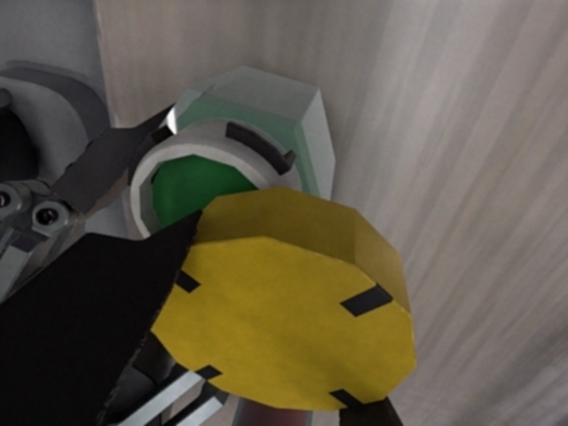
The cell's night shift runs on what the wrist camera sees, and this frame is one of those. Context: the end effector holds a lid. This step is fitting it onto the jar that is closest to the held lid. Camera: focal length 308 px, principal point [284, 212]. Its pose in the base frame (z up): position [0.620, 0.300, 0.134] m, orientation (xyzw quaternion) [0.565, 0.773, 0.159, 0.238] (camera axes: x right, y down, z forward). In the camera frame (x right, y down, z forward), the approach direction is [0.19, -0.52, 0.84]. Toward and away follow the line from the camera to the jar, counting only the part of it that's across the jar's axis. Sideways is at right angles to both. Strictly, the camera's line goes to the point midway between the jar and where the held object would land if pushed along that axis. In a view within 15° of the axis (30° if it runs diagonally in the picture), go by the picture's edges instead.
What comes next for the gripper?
Swing the lid's rear end 2.9° toward the viewer, pivoting on its leading end. Move the lid 26.4 mm to the left and 6.3 mm toward the viewer. Then slide it straight on.
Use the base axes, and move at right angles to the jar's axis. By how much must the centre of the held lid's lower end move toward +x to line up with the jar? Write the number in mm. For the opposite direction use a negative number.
-9.9
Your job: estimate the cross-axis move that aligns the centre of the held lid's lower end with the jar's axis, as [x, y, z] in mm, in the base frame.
[-9.9, -25.2, 0.0]
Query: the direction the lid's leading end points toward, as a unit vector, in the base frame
[-0.05, -0.02, -1.00]
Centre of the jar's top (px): [206, 224]
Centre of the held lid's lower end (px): [285, 285]
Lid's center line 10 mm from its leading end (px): [278, 315]
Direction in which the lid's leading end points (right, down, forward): [0.19, -0.56, 0.81]
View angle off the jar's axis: 41.8°
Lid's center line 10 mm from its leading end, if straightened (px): [278, 313]
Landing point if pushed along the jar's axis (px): [287, 279]
